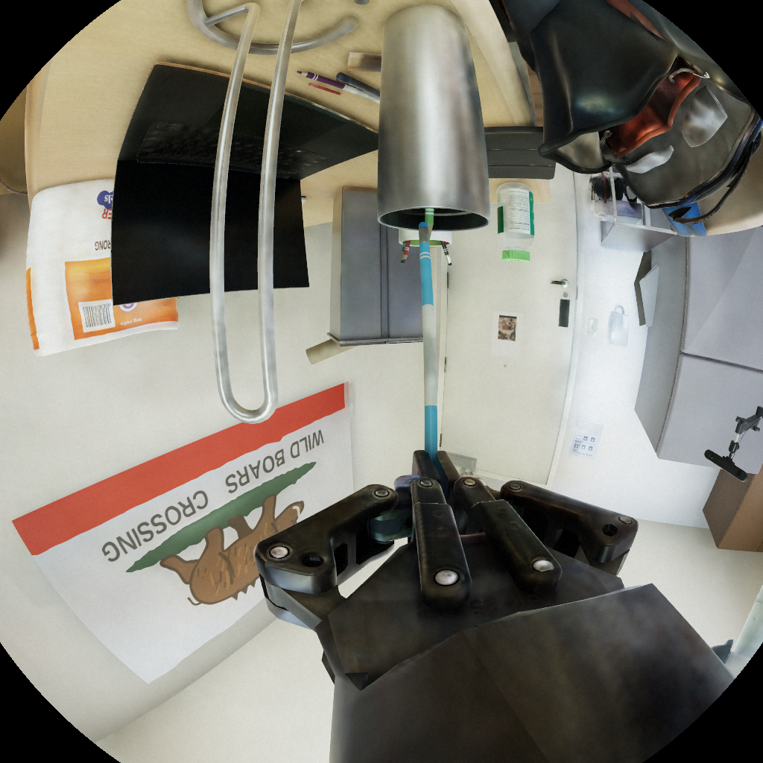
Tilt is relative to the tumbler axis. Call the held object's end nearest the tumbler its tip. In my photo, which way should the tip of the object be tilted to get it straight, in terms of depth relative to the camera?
Toward the camera
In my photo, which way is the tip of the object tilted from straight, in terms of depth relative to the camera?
Away from the camera
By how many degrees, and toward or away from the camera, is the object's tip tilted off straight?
32 degrees, away from the camera.
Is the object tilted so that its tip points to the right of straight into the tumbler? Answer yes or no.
no
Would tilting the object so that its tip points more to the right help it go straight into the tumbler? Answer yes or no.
yes
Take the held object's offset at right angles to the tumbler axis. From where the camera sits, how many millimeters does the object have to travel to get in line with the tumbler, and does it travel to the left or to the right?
7.5 mm, to the right
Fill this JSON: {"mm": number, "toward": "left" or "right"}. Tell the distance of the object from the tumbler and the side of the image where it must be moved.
{"mm": 7.5, "toward": "right"}
